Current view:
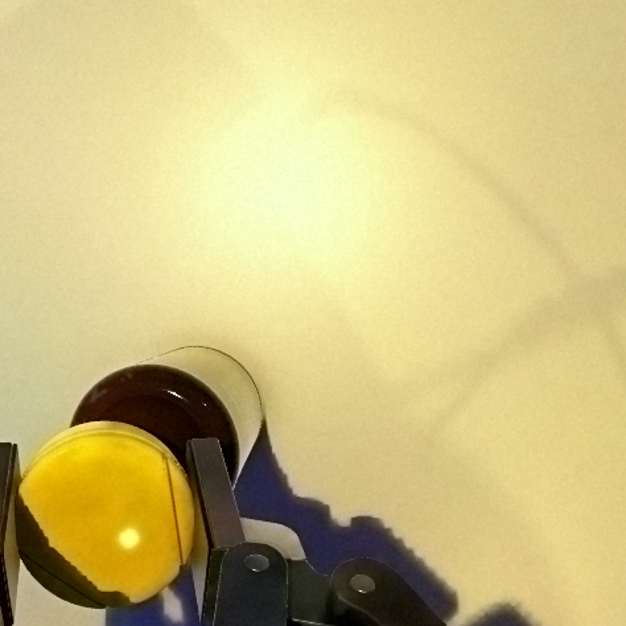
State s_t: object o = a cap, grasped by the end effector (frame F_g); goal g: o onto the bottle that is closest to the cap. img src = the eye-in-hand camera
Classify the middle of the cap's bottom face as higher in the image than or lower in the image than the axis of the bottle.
lower
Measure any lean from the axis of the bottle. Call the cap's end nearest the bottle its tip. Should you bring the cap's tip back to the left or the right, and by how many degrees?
The right, 17.5°
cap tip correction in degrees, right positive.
17.5
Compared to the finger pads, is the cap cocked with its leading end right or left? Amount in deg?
right, 1.0 deg
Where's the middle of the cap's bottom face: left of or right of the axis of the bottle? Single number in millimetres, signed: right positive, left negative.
-2
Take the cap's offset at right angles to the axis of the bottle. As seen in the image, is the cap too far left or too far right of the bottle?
Too far left
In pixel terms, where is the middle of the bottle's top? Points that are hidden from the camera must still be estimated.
(126, 475)
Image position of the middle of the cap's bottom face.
(104, 504)
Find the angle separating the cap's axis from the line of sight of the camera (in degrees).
17.3 deg
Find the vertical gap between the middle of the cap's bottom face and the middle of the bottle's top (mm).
10 mm
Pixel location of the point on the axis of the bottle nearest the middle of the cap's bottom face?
(113, 487)
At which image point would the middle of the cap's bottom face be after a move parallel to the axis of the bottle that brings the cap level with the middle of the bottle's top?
(117, 492)
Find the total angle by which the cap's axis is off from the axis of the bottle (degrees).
17.5 deg
